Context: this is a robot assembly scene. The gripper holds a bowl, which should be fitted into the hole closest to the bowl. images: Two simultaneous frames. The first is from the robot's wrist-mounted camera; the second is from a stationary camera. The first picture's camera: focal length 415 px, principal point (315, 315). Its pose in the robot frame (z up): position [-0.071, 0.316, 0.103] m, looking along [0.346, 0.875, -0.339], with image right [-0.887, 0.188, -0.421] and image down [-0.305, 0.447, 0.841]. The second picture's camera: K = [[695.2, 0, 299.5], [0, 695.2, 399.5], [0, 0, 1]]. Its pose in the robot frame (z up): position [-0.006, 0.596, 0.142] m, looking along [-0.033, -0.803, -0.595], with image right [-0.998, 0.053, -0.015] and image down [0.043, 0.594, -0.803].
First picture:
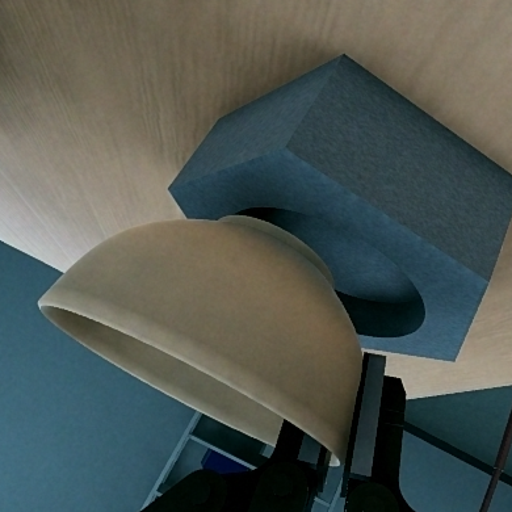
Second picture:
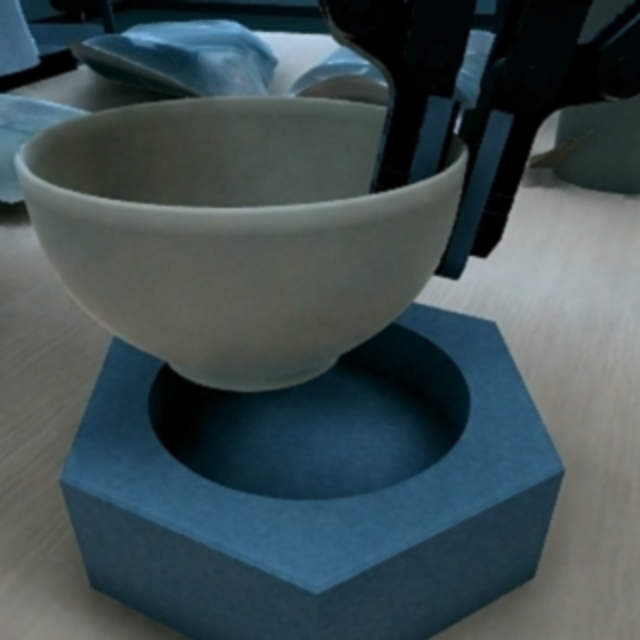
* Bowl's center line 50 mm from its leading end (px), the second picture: (245, 151)
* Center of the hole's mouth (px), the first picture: (320, 282)
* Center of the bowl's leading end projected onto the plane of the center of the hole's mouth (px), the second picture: (254, 358)
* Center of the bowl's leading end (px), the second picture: (253, 342)
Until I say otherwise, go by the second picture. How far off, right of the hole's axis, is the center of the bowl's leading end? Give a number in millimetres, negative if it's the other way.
-14.0
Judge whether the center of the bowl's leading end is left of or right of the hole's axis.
Left
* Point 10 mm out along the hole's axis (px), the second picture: (308, 354)
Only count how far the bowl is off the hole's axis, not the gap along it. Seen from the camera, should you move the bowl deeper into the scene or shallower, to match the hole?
Shallower
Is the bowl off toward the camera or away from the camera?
away from the camera
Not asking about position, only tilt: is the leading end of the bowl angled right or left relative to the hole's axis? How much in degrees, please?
Left, 1°
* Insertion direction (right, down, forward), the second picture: [0.01, 0.80, 0.60]
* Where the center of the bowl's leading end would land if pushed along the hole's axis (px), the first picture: (279, 251)
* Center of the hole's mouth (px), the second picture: (308, 387)
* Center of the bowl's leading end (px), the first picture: (273, 263)
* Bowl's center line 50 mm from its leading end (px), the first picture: (200, 386)
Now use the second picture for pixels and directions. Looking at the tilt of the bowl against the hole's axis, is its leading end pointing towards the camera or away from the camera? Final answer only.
Towards
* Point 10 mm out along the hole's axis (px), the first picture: (309, 304)
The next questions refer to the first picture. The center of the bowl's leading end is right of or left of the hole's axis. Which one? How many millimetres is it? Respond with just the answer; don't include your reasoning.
Left, 18.9 mm
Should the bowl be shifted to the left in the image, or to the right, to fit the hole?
It should be shifted to the right.
